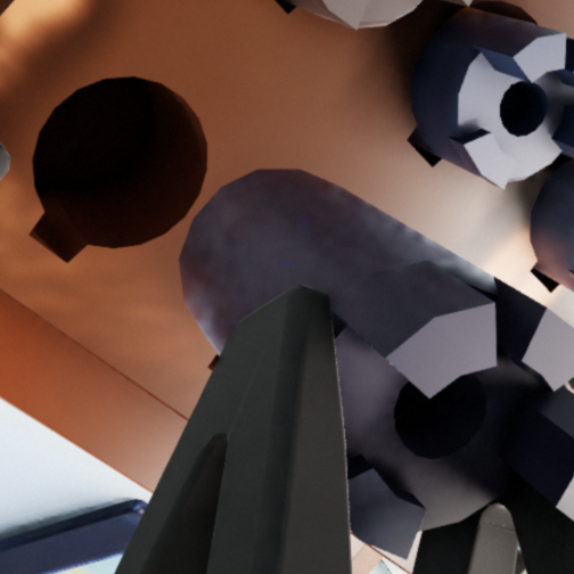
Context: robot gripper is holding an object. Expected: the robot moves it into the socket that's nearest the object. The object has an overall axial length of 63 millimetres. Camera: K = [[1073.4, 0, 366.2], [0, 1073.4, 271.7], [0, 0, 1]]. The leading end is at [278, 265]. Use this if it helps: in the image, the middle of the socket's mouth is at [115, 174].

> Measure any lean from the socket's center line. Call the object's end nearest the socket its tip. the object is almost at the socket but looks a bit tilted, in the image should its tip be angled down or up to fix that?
its tip should be angled up.
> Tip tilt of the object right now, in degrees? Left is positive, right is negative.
-3.8°
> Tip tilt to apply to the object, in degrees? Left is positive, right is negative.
+3.8°
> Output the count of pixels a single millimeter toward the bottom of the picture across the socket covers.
5.9
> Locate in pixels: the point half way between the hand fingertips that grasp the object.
[402, 341]
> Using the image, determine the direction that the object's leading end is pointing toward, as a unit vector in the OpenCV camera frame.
[-0.37, -0.28, 0.89]
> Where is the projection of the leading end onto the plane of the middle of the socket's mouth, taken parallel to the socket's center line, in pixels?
[193, 187]
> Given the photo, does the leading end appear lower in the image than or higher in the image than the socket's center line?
lower
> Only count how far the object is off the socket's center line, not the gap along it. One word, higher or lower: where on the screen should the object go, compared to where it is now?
higher
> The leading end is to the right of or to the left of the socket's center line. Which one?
right
